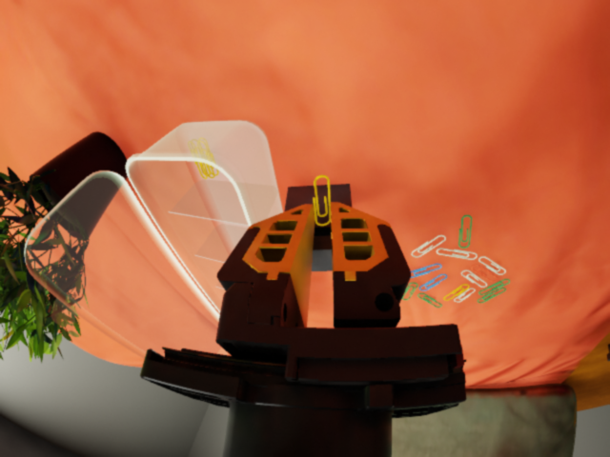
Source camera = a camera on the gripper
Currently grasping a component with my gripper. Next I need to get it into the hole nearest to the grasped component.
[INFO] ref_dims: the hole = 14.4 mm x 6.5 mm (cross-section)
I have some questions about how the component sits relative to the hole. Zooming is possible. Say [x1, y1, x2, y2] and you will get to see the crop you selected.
[280, 150, 380, 250]
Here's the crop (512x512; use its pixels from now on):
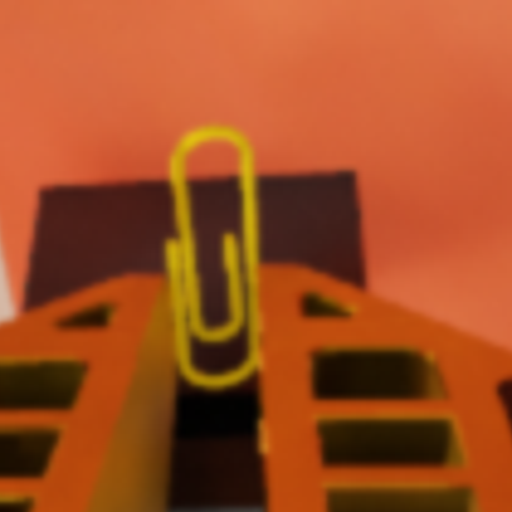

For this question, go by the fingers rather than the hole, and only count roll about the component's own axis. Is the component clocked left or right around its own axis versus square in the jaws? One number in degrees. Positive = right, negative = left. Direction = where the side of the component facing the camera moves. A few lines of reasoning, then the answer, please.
Across its leading end, its midline runs from [193, 390] to [252, 379]
Square in the fingers, that would run from [192, 385] to [253, 384]
So it's rolled about 13° right
Answer: 13

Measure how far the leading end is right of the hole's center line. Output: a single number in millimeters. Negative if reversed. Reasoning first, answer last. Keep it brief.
Leading end at [222, 384], hole at [225, 414]
Gap along the axis ≈ 4.0 mm
Pushed straight in, it lands at [225, 409]
Its miss has a component of 0.9 px right
Scale that way ≈ 9.11 px/mm
Offset = 0.9 / 9.11 = 0.1 mm
Answer: 0.1

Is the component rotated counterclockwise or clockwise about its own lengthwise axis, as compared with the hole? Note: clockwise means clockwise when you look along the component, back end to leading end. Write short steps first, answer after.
Across its leading end, its midline runs from [193, 390] to [252, 379]
Matched to the hole, that would run from [192, 385] to [253, 383]
So it's rolled about 12° counterclockwise
Answer: counterclockwise

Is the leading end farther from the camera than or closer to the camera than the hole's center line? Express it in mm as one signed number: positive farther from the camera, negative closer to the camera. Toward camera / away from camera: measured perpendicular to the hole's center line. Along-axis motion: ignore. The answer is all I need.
0.8

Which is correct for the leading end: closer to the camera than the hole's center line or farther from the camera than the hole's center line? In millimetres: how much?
farther, 0.8 mm

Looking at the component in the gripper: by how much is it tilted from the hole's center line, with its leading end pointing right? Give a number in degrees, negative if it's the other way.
0
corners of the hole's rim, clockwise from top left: [160, 395], [289, 390], [291, 434], [158, 439]
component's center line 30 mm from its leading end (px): [203, 170]
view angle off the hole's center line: 42 degrees
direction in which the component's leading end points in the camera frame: [0.11, 0.66, 0.75]
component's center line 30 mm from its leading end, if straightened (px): [200, 166]
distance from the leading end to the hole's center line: 0.8 mm
